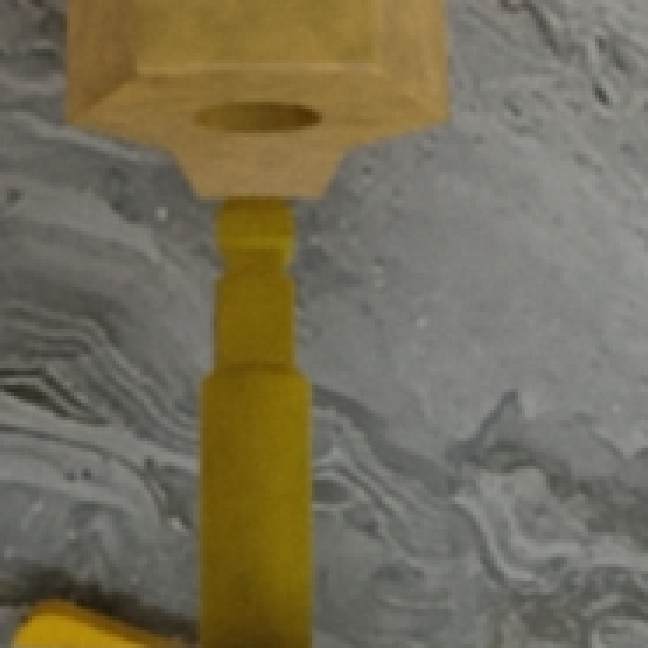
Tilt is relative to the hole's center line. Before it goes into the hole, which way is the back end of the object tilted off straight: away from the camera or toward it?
The back end is tilted 15.8° toward the camera.

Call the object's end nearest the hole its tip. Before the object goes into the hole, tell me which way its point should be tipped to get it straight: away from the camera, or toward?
Toward

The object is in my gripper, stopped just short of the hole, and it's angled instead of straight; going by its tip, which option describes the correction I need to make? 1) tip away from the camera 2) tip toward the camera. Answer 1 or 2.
2

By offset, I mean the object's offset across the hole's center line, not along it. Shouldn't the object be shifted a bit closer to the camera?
Yes
